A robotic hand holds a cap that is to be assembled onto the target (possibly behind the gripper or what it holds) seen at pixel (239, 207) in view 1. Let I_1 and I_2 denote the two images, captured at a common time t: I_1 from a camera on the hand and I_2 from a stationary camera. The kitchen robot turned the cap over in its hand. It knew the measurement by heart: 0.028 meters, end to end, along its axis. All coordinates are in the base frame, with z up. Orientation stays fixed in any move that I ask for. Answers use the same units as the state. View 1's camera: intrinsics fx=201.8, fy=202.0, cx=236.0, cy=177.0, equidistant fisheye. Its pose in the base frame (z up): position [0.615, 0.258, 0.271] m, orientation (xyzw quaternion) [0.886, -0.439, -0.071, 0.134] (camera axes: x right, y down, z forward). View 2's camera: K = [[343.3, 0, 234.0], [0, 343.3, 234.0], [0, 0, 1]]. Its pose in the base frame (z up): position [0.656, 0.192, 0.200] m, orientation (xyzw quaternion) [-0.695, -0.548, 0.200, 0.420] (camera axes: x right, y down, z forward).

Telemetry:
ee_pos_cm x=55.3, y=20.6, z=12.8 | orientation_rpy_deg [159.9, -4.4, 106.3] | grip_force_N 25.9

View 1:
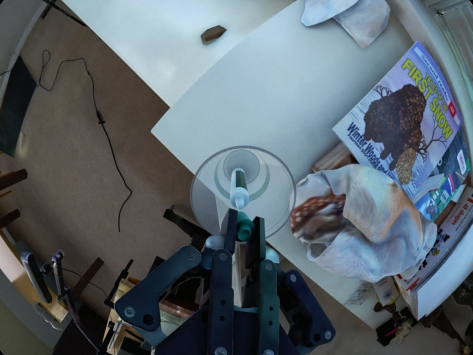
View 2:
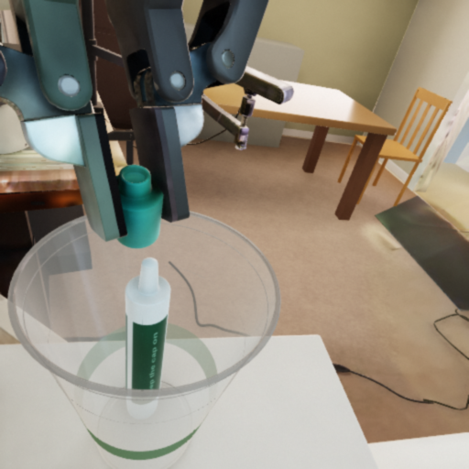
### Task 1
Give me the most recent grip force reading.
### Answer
25.9 N
